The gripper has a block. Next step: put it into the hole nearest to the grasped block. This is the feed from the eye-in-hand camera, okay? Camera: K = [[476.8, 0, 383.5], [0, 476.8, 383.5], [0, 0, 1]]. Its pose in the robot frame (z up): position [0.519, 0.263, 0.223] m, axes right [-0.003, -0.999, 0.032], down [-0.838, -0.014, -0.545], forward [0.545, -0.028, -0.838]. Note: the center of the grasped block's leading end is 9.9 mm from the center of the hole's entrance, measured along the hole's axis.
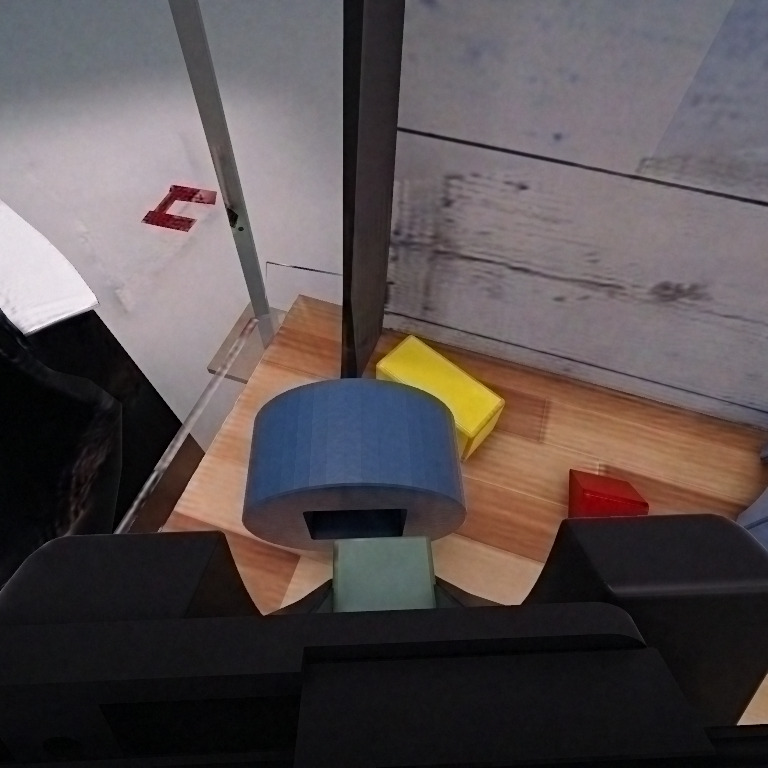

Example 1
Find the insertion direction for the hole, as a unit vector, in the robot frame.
[1.00, 0.03, 0.00]
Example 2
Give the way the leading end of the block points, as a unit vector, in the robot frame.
[0.99, 0.04, -0.12]
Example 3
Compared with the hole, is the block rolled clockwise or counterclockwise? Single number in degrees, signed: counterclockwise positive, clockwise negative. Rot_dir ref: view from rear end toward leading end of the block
-0.1
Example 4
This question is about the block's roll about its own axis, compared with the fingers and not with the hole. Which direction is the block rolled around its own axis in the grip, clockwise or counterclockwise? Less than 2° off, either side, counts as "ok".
ok
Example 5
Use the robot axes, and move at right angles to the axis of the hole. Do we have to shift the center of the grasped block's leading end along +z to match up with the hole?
no
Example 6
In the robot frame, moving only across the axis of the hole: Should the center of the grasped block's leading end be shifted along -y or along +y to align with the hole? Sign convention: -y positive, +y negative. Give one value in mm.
-8.1
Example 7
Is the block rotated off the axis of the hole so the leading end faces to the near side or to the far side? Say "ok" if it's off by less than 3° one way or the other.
far side
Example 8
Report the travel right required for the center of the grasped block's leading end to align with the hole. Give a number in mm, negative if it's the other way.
-8.2
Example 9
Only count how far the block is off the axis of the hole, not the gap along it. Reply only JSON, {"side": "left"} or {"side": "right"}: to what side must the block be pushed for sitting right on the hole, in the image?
{"side": "left"}
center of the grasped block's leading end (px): (380, 553)
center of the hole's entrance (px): (356, 525)
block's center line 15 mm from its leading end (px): (382, 601)
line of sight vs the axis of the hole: 73.5°
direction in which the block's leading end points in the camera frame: [-0.04, -0.77, 0.64]
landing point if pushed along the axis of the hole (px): (380, 523)
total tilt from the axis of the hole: 6.6°
